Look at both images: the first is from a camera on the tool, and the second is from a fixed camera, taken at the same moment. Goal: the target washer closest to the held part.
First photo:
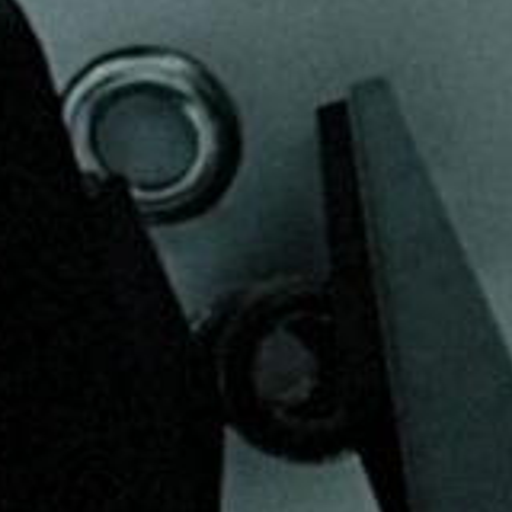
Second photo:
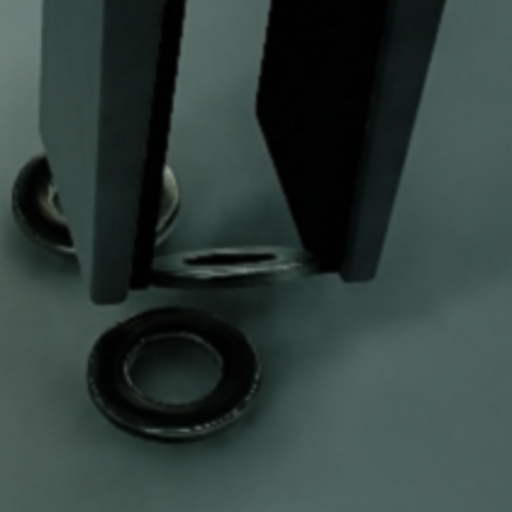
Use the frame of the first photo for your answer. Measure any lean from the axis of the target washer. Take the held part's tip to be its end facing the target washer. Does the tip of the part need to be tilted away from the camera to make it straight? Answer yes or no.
no
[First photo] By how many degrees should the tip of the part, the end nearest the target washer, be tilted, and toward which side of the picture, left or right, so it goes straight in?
11° to the left
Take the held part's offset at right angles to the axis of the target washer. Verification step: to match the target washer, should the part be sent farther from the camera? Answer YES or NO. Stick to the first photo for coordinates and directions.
YES
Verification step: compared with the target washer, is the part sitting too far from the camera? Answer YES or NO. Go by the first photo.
NO
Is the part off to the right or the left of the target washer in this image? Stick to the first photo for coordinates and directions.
The right
